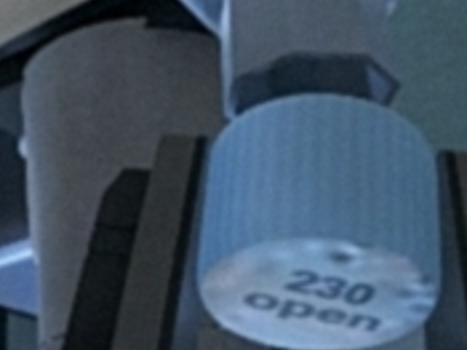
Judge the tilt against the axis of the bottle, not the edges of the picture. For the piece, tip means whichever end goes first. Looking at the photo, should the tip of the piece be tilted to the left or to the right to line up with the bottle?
To the left.
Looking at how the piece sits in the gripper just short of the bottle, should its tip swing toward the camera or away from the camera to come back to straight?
Its tip should swing 13.9° toward the camera.
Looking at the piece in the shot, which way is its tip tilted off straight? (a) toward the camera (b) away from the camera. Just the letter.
b
